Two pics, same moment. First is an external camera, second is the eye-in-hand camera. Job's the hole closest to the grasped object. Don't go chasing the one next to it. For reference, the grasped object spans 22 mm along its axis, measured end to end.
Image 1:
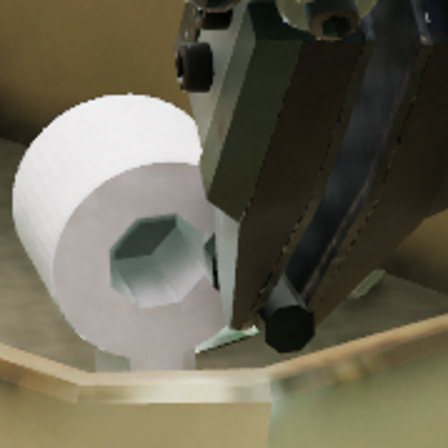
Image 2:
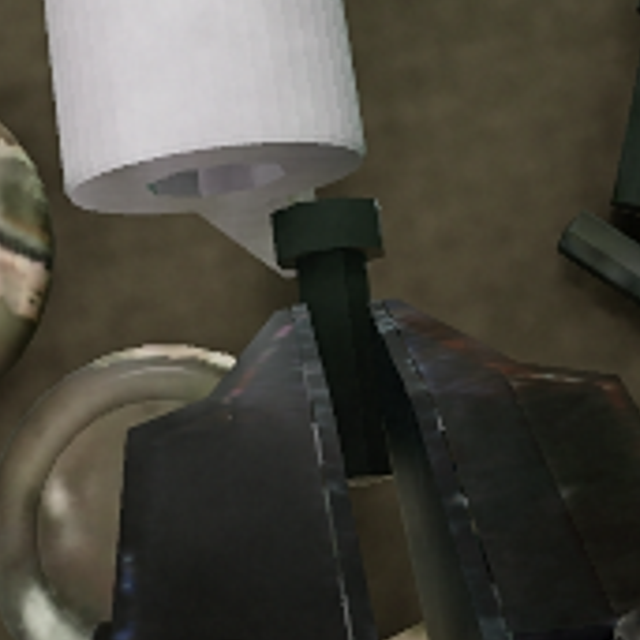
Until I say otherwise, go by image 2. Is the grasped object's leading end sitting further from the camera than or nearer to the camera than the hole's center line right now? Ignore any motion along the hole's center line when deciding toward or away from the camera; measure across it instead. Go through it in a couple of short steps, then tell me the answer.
Image 2: leading end at x=325, y=210, hole at x=216, y=180
Image 1: leading end at x=240, y=254, hole at x=158, y=261
Let g be the gap along the axis, d the offset away from image 2's camera, and s the offset to the right in image 2
s ≈ 8.5 mm
In image 2 it looks 3.5 mm out along the axis: 0.98 g + 0.21 d - 0.01 s = 3.5
In image 1 it looks 4.2 mm out along the axis: 0.48 g + 0.74 d + 0.46 s = 4.2
Solving: g = 4.2 mm, d = -2.3 mm
Final answer: nearer
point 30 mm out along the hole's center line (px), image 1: x=228, y=375
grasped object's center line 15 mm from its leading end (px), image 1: x=274, y=306
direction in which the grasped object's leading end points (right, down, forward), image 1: [-0.24, -0.37, 0.90]
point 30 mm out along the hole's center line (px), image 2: x=265, y=549
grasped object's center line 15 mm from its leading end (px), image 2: x=347, y=396
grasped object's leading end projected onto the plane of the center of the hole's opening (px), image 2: x=317, y=160
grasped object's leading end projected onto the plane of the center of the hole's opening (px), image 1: x=231, y=239
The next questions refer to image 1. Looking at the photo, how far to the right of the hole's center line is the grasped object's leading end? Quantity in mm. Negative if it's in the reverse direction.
8.6
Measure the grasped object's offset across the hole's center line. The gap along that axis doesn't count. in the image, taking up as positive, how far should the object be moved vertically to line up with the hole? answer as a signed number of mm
-1.7 mm
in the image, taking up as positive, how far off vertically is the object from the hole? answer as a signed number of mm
+1.7 mm
